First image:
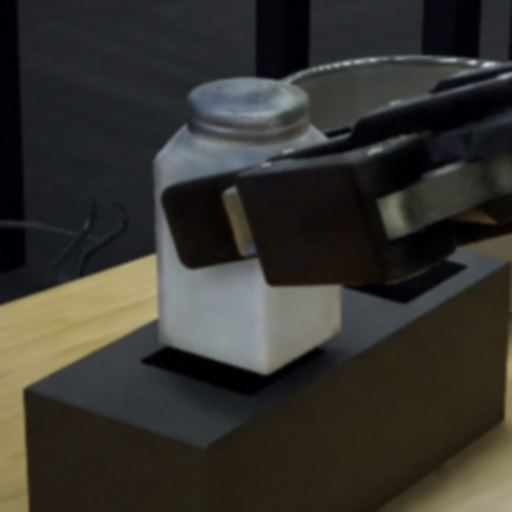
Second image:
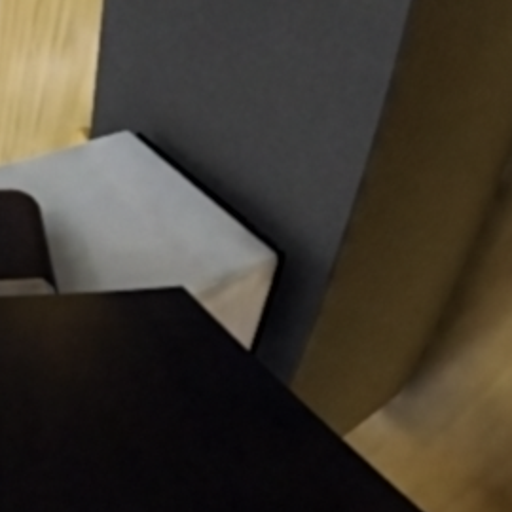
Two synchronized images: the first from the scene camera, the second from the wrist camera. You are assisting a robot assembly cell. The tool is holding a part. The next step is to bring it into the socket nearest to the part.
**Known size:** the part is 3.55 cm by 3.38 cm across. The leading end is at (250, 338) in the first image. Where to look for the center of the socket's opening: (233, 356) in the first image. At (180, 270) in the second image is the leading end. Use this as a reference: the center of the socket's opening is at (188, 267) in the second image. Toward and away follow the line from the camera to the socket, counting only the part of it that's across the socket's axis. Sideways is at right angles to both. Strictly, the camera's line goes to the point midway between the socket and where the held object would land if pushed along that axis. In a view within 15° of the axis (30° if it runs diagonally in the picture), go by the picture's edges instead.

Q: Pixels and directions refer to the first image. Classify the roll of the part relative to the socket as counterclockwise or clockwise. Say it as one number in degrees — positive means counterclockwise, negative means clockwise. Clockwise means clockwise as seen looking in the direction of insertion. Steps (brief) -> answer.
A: Across its leading end, its midline runs from (196, 322) to (305, 354)
Matched to the socket, that would run from (196, 322) to (305, 354)
So it's rolled about 0°
=> 0
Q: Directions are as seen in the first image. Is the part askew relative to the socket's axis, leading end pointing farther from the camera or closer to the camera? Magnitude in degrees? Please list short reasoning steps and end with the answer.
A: If it were straight, the part would be seen about 66° from end-on
It's seen about 66° from end-on
Its back end leans 66 - 66 = 0°
=> 0°
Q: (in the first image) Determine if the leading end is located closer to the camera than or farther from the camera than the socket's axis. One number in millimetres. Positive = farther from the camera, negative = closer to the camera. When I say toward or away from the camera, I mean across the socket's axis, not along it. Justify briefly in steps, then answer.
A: The first image: leading end at (250, 338), socket at (233, 356)
The second image: leading end at (180, 270), socket at (188, 267)
Let g be the gap along the axis, d the offset away from the first image's camera, and s the offset to the right in the first image
s ≈ 4.4 mm
In the first image it looks 4.7 mm out along the axis: 0.91 g + 0.42 d = 4.7
In the second image it looks -0.2 mm across the axis (down is positive): -0.96 d + 0.27 s = -0.2
Solving: g = 4.5 mm, d = 1.4 mm
=> +1.4
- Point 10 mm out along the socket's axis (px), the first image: (233, 321)
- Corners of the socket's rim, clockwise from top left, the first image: (137, 361), (218, 318), (327, 350), (250, 397)
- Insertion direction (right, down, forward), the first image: [-0.03, 0.91, 0.41]
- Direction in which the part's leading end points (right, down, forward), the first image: [-0.03, 0.91, 0.41]
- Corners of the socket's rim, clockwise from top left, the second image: (136, 129), (287, 251), (238, 401), (116, 277)
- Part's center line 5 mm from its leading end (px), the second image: (154, 280)
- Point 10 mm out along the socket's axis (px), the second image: (139, 288)
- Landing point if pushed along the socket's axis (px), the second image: (202, 260)
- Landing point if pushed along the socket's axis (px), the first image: (250, 353)
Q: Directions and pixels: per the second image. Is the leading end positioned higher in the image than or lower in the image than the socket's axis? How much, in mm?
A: 0.2 mm higher
